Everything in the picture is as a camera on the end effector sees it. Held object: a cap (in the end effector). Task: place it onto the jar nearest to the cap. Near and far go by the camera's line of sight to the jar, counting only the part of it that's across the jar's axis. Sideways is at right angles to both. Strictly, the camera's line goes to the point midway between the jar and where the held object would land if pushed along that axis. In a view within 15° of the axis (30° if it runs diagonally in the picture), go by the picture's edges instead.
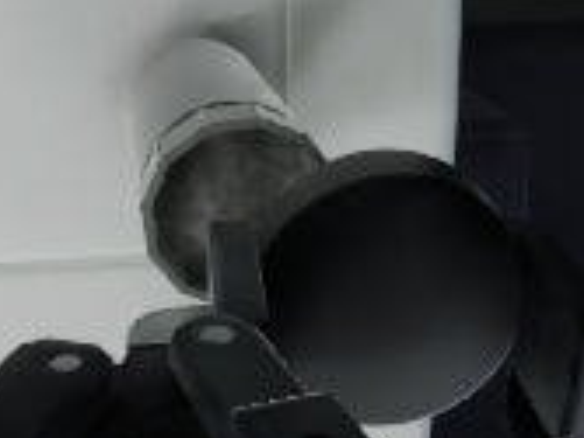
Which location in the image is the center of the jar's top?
[243, 216]
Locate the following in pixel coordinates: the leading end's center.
[378, 274]
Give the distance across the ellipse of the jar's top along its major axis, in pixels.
204
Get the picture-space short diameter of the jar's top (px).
188
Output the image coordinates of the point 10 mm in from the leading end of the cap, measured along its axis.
[388, 302]
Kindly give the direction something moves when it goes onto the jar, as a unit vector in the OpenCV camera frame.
[-0.06, -0.39, 0.92]
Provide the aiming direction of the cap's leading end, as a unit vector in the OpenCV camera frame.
[0.04, -0.44, 0.90]
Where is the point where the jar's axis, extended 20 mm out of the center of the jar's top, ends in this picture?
[261, 256]
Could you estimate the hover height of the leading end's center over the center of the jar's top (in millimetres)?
28.5
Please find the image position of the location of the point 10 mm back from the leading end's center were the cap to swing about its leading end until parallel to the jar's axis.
[395, 300]
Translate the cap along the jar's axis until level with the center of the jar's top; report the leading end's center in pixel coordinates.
[338, 216]
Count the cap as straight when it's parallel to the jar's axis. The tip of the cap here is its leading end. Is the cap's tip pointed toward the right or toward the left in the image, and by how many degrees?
Toward the right, 7°
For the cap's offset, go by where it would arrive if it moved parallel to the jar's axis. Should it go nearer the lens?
Yes
